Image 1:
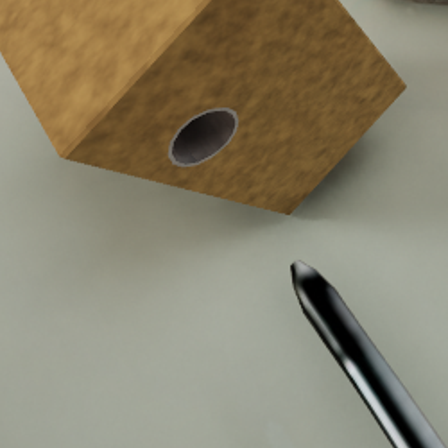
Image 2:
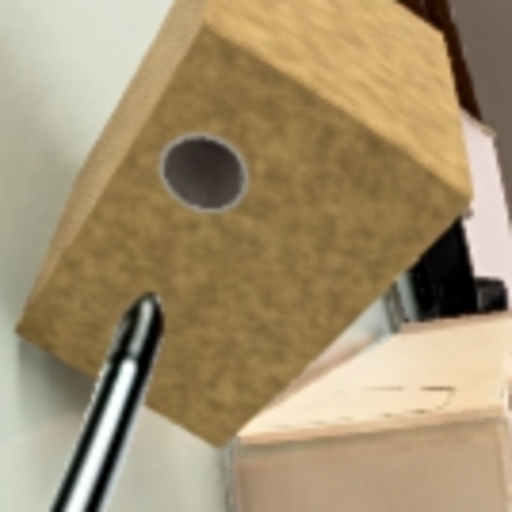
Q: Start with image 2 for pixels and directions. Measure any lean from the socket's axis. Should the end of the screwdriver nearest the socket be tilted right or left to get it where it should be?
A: left
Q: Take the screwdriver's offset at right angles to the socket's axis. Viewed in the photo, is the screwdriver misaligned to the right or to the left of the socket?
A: Left
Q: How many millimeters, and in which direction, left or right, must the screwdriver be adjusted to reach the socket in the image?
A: 3 mm, right
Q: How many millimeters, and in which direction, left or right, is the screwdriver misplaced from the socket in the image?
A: 3 mm, left
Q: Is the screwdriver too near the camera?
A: No
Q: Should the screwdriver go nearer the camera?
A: Yes
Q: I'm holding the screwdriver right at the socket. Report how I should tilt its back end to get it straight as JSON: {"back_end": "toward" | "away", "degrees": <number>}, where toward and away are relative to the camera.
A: {"back_end": "away", "degrees": 6}
